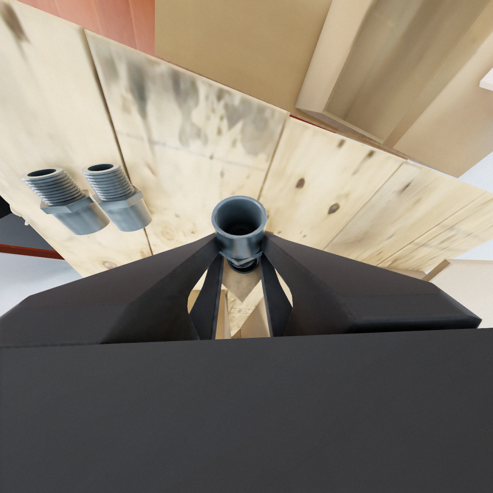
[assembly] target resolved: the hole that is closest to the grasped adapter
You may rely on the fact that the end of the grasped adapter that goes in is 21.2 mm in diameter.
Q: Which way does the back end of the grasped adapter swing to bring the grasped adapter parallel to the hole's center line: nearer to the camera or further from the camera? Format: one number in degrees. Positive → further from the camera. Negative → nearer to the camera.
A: -9.3
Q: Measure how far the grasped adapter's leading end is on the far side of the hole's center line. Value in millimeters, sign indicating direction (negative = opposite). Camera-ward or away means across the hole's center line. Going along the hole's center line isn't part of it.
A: +0.1
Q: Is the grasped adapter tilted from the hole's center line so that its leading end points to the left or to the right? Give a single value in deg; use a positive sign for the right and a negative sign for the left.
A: +0.7
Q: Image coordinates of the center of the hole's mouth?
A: (244,256)
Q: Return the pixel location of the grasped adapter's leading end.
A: (241,254)
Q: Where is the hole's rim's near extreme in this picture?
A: (244,272)
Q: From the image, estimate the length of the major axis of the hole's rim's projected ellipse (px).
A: 30
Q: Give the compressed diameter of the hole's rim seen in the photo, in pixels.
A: 29
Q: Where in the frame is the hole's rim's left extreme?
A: (228,257)
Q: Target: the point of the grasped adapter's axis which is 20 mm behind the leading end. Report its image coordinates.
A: (240,240)
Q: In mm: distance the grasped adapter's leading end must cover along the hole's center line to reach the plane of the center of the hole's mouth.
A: Can't tell exactly at this size: probably 3 to 15 mm. A closer look would settle it.
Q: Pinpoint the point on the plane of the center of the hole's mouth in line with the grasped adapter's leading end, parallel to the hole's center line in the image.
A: (241,256)
